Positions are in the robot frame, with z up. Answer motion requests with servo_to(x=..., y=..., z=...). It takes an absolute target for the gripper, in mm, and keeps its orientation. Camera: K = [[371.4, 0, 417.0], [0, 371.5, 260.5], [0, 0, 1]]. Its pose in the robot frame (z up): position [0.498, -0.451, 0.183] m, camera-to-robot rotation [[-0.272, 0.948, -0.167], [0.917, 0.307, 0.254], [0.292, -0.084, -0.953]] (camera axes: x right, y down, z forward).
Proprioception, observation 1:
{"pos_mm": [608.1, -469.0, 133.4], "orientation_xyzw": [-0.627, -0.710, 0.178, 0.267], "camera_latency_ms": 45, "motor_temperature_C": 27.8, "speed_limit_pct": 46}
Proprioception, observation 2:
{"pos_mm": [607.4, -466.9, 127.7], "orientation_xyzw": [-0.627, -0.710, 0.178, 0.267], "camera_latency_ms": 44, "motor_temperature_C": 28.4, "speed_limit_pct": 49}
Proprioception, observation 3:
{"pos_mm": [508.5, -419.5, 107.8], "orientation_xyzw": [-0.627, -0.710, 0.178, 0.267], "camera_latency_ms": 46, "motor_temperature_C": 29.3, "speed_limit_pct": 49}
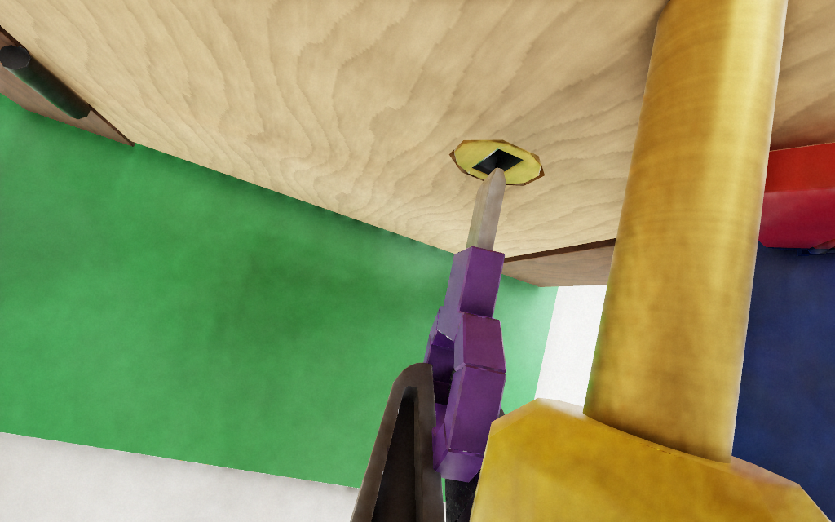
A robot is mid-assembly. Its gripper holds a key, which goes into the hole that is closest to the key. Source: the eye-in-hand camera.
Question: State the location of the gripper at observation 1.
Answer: [608.1, -469.0, 133.4]

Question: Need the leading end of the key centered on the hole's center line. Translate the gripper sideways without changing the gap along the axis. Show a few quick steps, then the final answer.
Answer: Now at [508.5, -419.5, 107.8]
Move by [-0.1, 3.2, -7.8]
x: 508.5 - 0.1 = 508.4
y: -419.5 + 3.2 = -416.3
z: 107.8 - 7.8 = 100.0
Answer: servo_to(x=508.4, y=-416.3, z=100.0)

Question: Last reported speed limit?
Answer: 49%
